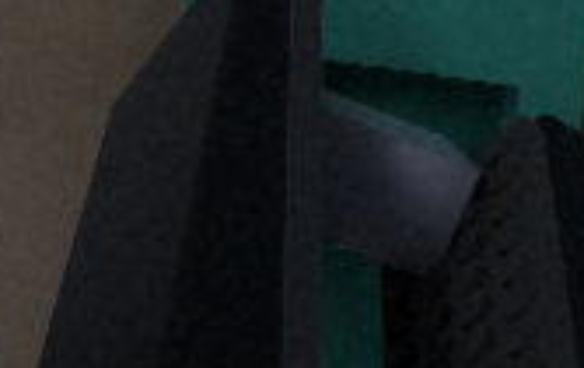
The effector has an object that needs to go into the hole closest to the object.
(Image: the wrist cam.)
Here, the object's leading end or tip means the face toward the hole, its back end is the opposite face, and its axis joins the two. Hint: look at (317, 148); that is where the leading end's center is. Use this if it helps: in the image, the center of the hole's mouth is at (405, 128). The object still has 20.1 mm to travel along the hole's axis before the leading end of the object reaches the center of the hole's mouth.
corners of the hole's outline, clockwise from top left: (305, 56), (520, 87), (504, 199), (289, 170)
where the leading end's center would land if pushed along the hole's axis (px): (297, 129)
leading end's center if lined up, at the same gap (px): (436, 147)
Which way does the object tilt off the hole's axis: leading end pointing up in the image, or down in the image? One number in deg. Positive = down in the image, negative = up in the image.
-9.5
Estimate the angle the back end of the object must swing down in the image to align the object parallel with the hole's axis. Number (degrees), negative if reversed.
-9.5
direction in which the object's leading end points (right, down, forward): [-0.24, -0.15, 0.96]
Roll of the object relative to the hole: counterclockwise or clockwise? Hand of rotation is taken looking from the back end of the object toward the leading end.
clockwise
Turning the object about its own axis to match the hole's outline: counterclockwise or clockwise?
counterclockwise
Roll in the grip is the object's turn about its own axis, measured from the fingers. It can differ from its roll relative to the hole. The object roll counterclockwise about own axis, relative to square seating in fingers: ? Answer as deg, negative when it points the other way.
8.6
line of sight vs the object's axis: 19.7°
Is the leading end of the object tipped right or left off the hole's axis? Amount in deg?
left, 7.8°
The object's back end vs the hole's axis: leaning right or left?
right
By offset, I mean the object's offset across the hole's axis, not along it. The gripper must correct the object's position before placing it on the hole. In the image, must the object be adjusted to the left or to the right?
To the right
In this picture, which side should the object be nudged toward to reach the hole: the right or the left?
It should be nudged toward the right.
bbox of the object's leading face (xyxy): [188, 52, 442, 241]
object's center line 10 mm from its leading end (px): (345, 179)
